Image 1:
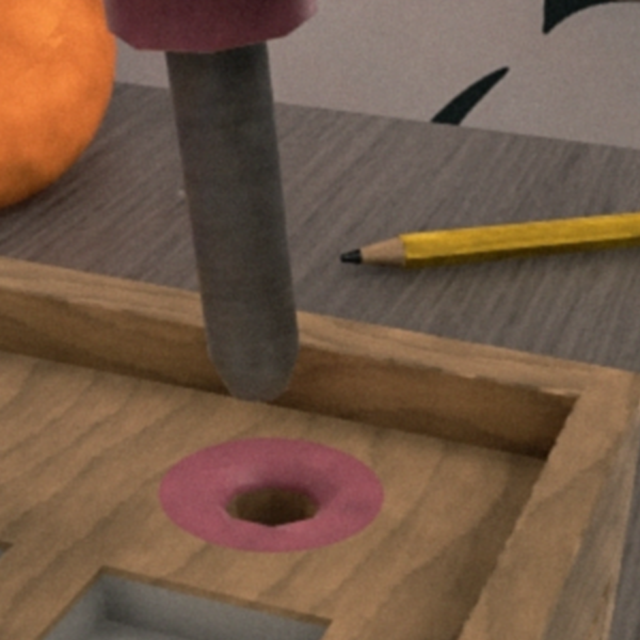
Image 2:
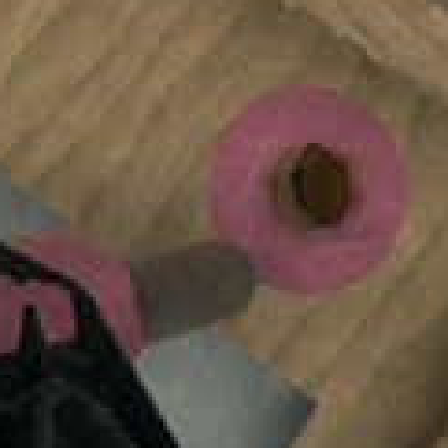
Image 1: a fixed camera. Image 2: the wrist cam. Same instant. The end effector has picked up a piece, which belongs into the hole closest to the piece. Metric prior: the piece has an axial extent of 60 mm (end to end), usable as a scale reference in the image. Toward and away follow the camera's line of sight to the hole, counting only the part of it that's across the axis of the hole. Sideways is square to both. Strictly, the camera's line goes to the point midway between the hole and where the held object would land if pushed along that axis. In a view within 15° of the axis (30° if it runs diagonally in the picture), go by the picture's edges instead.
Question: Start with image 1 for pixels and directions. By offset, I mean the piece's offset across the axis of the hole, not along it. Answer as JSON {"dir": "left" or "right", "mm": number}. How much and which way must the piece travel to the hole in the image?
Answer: {"dir": "right", "mm": 1}
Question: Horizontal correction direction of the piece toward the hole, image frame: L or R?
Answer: R
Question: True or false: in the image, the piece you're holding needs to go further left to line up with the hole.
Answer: False
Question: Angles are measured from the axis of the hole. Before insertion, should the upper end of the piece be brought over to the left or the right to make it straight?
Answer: right
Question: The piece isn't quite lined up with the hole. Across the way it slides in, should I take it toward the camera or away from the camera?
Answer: away
